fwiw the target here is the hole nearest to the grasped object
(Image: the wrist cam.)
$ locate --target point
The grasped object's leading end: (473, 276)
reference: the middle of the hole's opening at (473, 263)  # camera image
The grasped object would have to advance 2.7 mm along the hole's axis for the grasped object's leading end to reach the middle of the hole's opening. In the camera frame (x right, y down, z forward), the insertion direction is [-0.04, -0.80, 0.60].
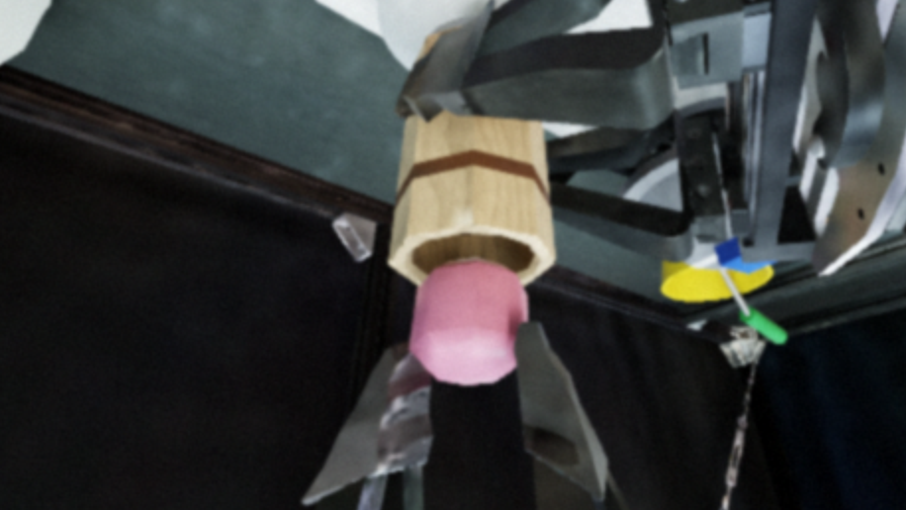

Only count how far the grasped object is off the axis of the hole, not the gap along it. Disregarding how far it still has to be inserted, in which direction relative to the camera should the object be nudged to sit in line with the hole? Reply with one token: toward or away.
toward
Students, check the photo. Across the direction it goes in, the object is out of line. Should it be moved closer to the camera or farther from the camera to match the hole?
Closer
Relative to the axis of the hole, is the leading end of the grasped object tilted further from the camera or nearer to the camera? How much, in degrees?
Further, 7°
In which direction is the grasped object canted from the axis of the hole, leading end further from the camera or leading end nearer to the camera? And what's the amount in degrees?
Further, 7°
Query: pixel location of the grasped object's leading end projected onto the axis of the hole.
(473, 273)
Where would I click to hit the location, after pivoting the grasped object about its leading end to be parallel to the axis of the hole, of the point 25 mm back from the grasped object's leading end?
(472, 374)
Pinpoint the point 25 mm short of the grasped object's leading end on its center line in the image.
(468, 370)
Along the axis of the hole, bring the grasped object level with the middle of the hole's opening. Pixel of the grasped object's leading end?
(473, 266)
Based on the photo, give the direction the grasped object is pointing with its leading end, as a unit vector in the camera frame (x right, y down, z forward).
[-0.01, -0.72, 0.69]
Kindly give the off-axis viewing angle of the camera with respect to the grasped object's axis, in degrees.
61°
